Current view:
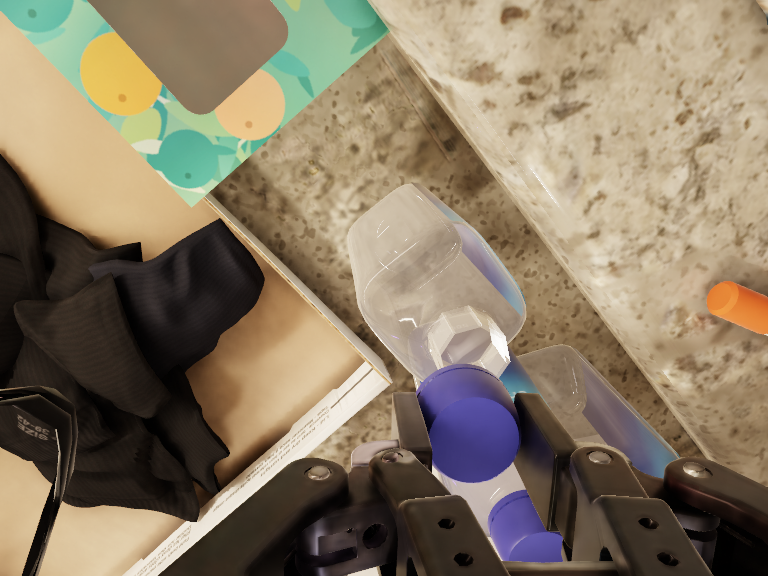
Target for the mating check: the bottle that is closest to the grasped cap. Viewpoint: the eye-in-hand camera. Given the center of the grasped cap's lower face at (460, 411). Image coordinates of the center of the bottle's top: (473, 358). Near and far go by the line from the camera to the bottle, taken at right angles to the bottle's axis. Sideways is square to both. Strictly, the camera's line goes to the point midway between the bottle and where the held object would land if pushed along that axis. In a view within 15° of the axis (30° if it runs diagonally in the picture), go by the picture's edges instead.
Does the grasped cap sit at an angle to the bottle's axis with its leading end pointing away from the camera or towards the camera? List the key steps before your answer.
If it were straight, the grasped cap would be seen about 34° from end-on
It's seen about 24° from end-on
Its rear end leans 34 - 24 = 10° towards the camera, so its leading end points away from the camera
Final answer: Away
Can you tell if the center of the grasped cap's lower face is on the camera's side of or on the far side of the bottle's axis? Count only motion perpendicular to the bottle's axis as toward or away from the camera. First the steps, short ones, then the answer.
Leading end at (460, 411), bottle at (473, 358)
Gap along the axis ≈ 20.0 mm
Pushed straight on, it lands at (447, 380)
Its miss has a component of 8.1 px away from the camera
Scale that way ≈ 2.55 px/mm
Offset = 8.1 / 2.55 = 3.2 mm
Final answer: Far side
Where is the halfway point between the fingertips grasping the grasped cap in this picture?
(463, 423)
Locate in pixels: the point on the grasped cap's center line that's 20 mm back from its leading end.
(472, 438)
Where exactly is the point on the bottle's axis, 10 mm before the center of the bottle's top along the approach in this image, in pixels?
(481, 371)
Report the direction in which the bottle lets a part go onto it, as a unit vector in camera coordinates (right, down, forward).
[-0.10, -0.32, 0.94]
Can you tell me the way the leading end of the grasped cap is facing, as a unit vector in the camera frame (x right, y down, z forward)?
[-0.04, -0.16, 0.99]
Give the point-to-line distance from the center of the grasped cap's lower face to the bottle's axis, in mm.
12.1 mm
